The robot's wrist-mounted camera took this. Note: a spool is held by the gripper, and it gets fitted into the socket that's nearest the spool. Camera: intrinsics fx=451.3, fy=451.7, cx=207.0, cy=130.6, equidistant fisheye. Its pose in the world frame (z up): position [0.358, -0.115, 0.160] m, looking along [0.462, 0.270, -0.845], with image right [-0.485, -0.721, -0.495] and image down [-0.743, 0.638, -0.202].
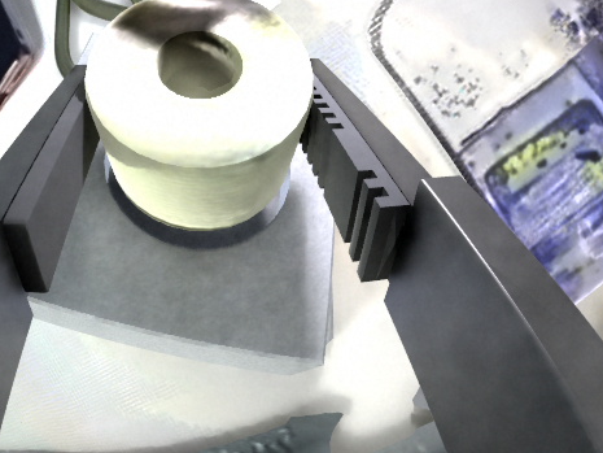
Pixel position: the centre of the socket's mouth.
[198, 159]
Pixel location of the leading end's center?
[200, 146]
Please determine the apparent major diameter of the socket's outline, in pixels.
187 px
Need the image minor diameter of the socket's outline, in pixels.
160 px
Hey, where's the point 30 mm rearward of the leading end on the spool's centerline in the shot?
[199, 62]
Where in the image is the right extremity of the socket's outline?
[291, 175]
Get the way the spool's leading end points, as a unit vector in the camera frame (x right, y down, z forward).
[-0.01, 0.53, 0.85]
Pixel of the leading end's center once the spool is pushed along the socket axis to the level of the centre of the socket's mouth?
[198, 158]
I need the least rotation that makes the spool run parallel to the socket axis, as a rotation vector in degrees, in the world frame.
[7, 0, 0]
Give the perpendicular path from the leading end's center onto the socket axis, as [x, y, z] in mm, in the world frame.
[-0.2, 0.0, 0.0]
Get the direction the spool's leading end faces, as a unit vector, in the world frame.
[0.01, 0.57, -0.82]
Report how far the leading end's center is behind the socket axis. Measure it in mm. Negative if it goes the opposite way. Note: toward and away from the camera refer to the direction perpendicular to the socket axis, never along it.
0.2
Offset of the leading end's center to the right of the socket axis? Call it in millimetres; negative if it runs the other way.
-0.1
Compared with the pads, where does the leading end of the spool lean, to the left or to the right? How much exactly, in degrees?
0°
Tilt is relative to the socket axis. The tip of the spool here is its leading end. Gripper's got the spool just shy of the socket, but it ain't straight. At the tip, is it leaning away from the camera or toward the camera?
Away
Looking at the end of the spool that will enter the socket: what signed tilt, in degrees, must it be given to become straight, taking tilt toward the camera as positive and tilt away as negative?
4°
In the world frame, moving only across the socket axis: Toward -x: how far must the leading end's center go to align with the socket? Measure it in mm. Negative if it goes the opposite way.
0.2
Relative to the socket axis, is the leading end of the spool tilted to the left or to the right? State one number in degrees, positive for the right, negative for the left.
5
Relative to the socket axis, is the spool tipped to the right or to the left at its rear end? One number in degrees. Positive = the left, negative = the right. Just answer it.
5
